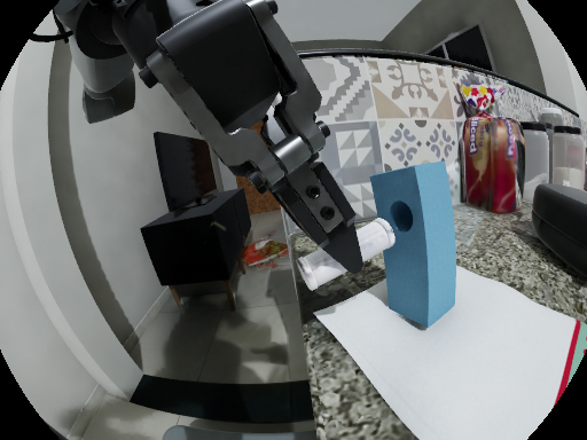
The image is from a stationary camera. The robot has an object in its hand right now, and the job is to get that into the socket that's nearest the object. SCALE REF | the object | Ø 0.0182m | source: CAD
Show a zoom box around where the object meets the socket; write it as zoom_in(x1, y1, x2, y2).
zoom_in(250, 130, 450, 330)
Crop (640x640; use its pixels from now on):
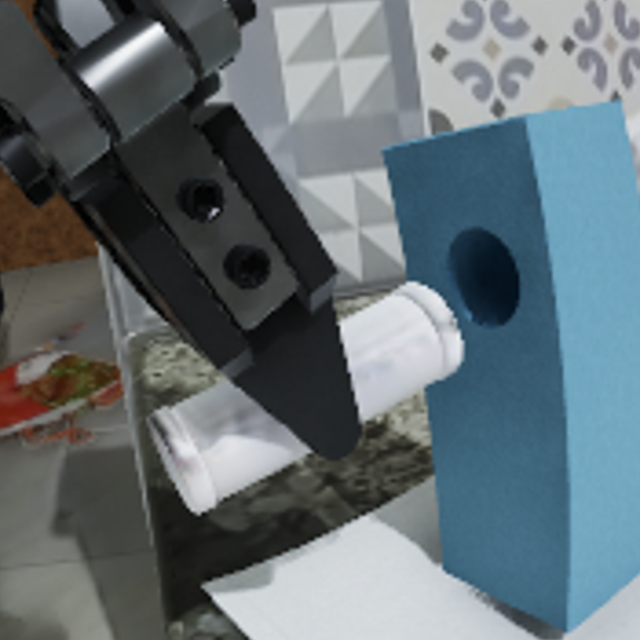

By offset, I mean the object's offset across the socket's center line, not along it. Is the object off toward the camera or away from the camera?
away from the camera

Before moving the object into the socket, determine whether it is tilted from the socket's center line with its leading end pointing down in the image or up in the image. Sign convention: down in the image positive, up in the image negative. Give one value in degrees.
-8

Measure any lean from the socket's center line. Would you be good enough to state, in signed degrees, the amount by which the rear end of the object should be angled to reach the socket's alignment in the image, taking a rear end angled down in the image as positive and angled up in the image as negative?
-8°

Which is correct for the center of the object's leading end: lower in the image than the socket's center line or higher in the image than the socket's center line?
lower

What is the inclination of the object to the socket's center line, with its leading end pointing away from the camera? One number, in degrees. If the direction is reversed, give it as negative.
-10

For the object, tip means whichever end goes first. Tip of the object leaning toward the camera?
Yes

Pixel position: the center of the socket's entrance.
[481, 278]

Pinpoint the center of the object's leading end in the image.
[431, 327]

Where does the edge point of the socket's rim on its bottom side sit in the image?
[498, 327]

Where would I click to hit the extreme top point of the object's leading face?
[409, 282]

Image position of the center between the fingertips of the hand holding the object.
[325, 433]

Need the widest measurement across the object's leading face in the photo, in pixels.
100 px

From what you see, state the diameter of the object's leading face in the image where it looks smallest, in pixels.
48 px

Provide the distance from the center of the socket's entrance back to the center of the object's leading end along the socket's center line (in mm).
13.0 mm

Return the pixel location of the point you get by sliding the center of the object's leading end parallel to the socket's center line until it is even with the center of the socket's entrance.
[478, 308]

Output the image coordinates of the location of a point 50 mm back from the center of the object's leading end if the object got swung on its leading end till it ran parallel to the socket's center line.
[183, 415]

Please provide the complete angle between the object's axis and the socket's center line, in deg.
13 degrees
